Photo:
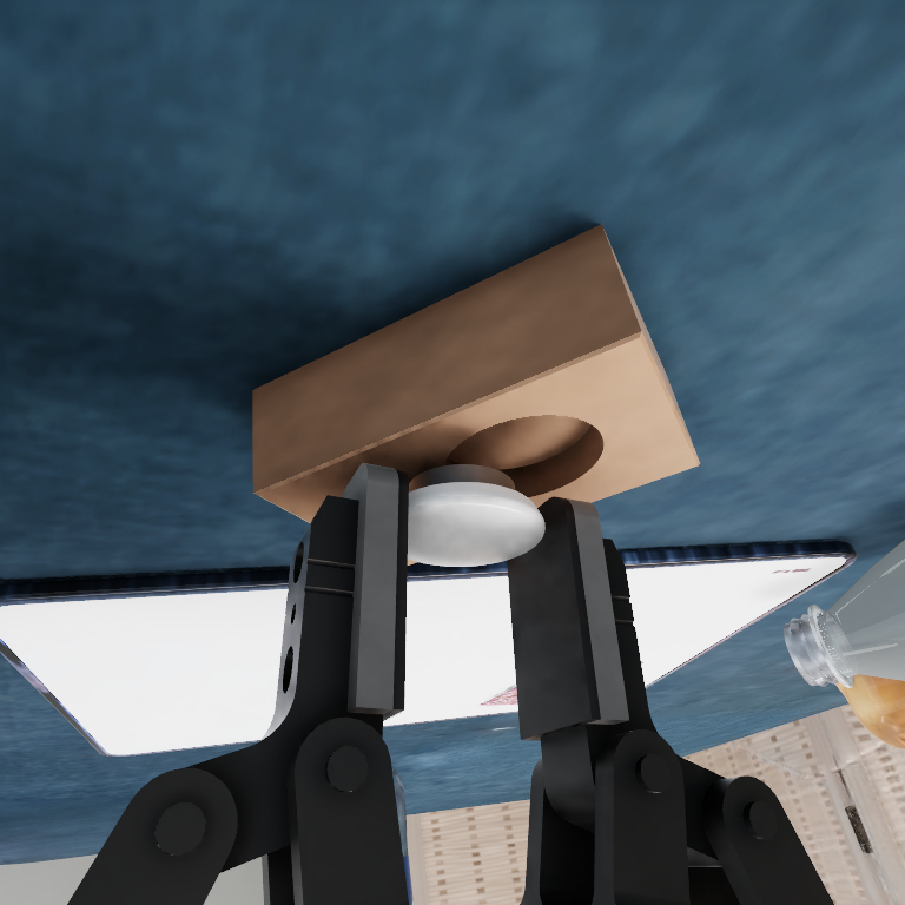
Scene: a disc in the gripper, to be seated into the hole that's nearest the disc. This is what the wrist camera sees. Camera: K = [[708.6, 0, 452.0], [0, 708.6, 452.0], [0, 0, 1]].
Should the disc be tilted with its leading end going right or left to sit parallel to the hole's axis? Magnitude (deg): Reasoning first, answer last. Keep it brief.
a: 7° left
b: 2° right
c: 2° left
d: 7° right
Leading end at x=461, y=490
10 mm back along its center line: x=462, y=542
If it were straight, that would be at x=470, y=541
The difference has a component of 7.6 px left
At about 5.83 px/mm, that's 7.6 / 5.83 = 1.3 mm
Its tail end leans asin(1.3 / 10) = 7° that way, so its leading end points right
Final answer: a
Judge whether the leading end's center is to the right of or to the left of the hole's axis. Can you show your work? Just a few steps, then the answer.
Leading end at x=461, y=490, hole at x=523, y=462
Gap along the axis ≈ 4.1 mm
Pushed straight in, it lands at x=457, y=470
Its miss has a component of 65.9 px left
Scale that way ≈ 5.5 px/mm
Offset = 65.9 / 5.5 = 12.0 mm
Final answer: Left
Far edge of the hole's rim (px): x=527, y=497
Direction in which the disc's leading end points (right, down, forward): [-0.02, -0.87, 0.50]
